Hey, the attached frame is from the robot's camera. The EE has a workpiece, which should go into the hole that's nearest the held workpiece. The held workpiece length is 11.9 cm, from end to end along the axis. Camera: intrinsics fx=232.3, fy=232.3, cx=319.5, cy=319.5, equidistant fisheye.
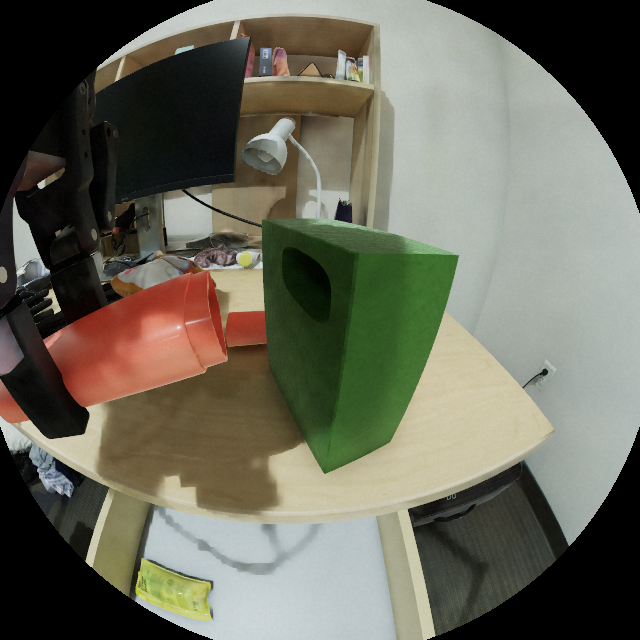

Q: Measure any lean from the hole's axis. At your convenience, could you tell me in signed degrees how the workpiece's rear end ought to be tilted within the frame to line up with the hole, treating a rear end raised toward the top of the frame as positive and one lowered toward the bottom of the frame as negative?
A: +8°
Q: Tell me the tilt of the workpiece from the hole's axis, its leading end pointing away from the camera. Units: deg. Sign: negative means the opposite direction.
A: -5
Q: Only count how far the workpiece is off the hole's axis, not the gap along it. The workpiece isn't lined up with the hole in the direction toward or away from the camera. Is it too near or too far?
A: Too near
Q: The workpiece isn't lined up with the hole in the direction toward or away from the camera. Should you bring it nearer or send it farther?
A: Farther
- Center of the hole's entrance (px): (300, 279)
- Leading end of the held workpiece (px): (215, 307)
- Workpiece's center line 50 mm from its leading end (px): (88, 354)
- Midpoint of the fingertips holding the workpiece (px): (87, 382)
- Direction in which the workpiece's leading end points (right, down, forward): [0.90, -0.30, 0.32]
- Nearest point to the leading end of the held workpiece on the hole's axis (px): (213, 292)
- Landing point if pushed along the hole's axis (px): (308, 293)
